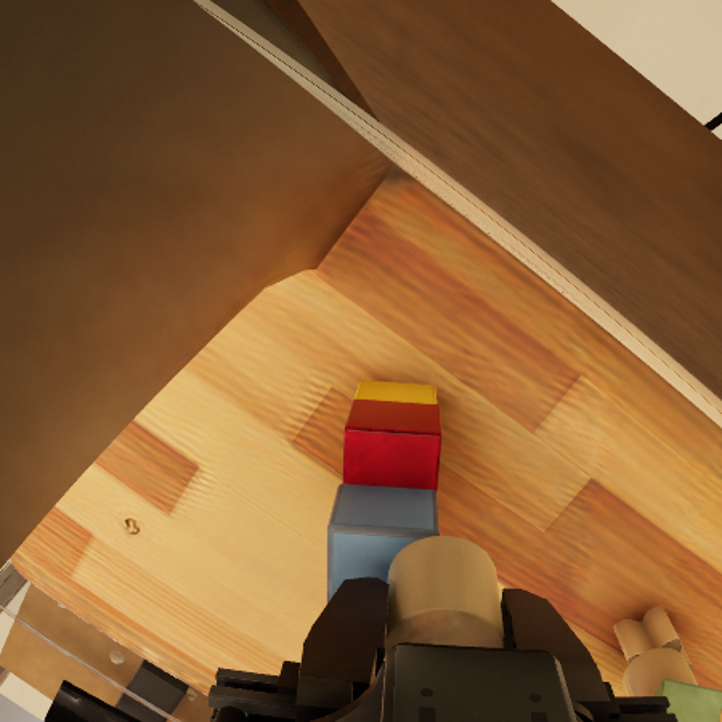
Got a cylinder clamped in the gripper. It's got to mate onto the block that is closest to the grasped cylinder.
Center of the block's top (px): [381, 576]
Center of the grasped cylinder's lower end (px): [442, 577]
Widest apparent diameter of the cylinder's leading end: 108 px
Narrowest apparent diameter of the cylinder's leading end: 82 px
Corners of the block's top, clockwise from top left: [326, 526], [440, 533], [432, 622], [326, 615]
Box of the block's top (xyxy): [326, 526, 440, 622]
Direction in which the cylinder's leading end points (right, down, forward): [-0.06, -0.44, 0.90]
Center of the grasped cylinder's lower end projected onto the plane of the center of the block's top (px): [442, 573]
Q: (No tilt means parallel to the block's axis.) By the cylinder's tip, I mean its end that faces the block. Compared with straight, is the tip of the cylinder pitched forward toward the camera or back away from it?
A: The tip is pitched forward toward the camera.
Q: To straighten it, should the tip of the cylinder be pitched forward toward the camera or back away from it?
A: The tip should be pitched back away from the camera.
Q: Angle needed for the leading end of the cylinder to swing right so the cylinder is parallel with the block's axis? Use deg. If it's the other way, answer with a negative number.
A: -1
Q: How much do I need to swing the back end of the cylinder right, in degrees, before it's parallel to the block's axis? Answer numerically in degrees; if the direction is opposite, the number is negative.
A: +1
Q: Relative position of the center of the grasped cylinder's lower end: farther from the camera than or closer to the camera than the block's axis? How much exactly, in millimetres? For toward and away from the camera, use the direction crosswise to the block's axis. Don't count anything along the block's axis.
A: Closer, 1 mm
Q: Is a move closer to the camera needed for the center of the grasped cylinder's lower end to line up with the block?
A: No
